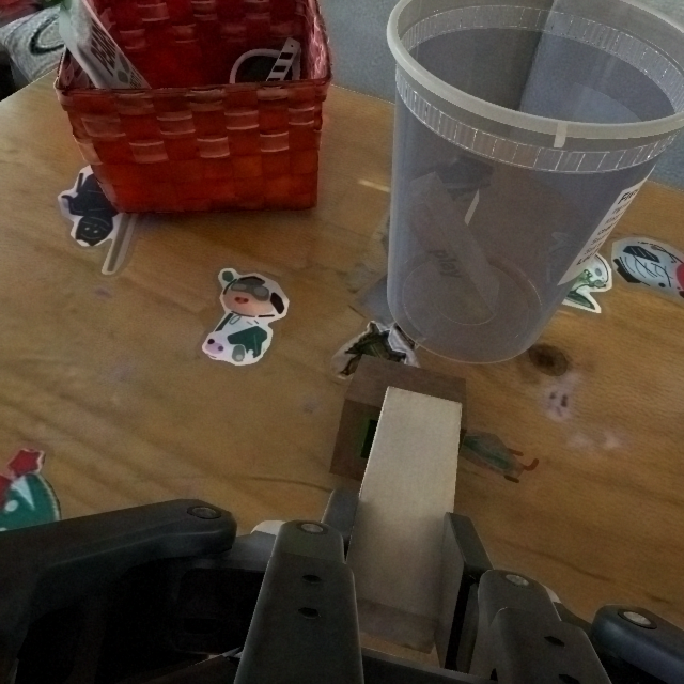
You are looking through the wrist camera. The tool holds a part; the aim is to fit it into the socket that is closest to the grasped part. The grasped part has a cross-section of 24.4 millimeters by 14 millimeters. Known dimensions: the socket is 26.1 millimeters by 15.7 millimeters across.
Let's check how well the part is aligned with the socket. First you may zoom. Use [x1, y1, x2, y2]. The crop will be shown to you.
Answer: [280, 294, 670, 684]
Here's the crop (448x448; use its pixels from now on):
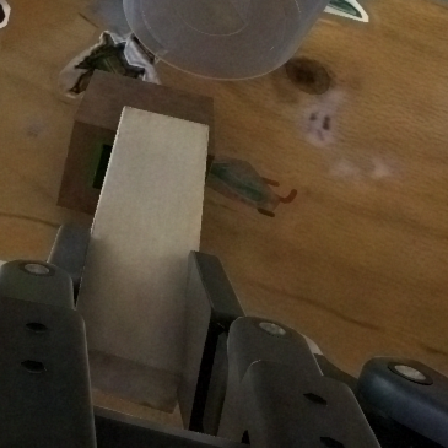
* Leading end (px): (161, 133)
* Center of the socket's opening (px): (138, 176)
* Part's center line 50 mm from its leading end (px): (137, 273)
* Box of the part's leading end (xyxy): [116, 104, 209, 161]
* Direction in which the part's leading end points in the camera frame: [0.22, -0.53, 0.82]
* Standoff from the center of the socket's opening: 4.6 mm
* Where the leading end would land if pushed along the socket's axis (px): (162, 126)
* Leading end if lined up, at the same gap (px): (136, 184)

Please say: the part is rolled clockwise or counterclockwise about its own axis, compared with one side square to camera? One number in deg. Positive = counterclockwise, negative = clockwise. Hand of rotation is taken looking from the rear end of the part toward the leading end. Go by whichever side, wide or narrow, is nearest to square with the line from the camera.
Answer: -3

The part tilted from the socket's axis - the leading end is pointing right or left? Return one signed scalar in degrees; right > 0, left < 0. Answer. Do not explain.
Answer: 1

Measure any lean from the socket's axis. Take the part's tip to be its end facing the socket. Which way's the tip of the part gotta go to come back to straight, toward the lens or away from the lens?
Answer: Away

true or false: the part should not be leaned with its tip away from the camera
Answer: false

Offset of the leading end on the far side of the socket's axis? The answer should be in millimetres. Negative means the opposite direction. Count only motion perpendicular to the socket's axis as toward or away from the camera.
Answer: -17.9

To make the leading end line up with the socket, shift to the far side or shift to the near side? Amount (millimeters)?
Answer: Far side, 17.9 mm
